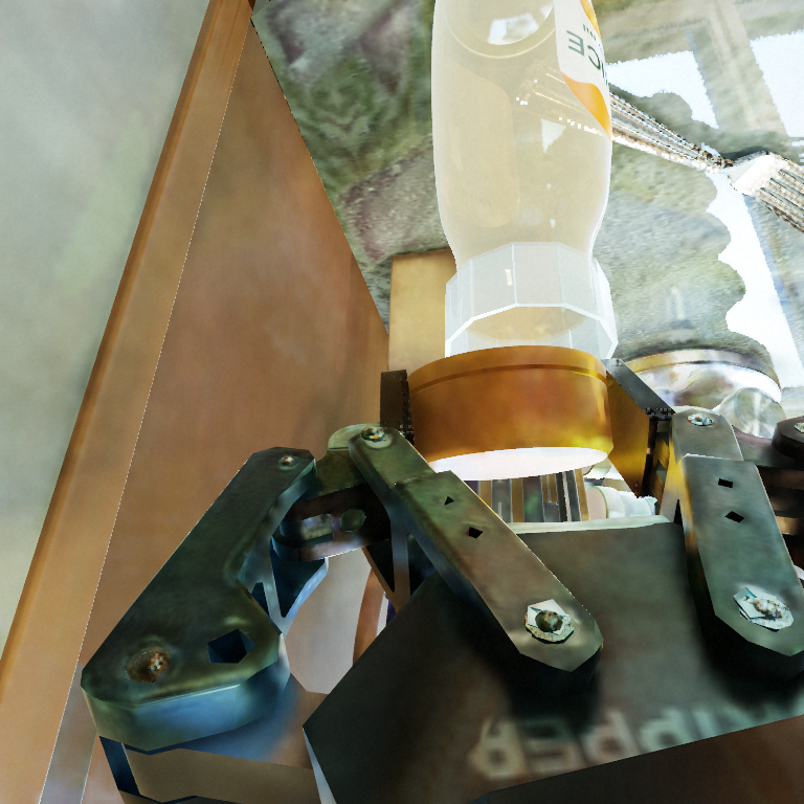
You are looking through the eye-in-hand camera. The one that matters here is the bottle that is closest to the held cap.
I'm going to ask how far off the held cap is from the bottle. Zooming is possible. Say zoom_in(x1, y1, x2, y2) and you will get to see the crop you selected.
zoom_in(260, 140, 740, 620)
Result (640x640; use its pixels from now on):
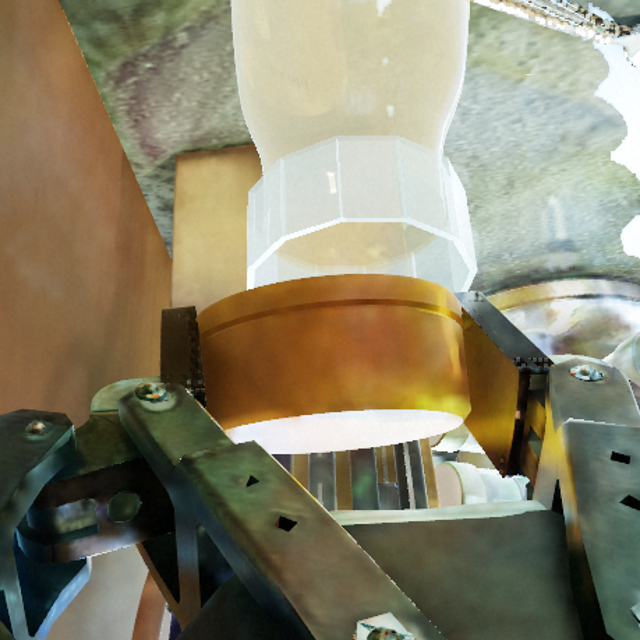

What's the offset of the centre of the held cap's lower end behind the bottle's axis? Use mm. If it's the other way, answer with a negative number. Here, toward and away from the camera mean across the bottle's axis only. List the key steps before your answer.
Leading end at [321, 319], bottle at [357, 286]
Gap along the axis ≈ 9.7 mm
Pushed straight on, it lands at [319, 280]
Its miss has a component of 9.7 px toward the viewer
Scale that way ≈ 2.58 px/mm
Offset = 9.7 / 2.58 = 3.8 mm
Answer: -3.8

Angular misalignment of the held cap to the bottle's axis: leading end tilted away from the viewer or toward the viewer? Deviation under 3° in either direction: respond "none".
toward

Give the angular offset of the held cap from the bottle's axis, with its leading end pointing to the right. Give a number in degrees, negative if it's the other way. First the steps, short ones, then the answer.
Leading end at [321, 319]
20 mm back along its center line: [330, 416]
If it were straight, that would be at [326, 409]
The difference has a component of 3.6 px to the right
At about 5.21 px/mm, that's 3.6 / 5.21 = 0.7 mm
Its rear end leans asin(0.7 / 20) = 2° that way, so its leading end points to the left
Answer: -2
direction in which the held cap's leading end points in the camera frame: [-0.05, -0.96, 0.28]
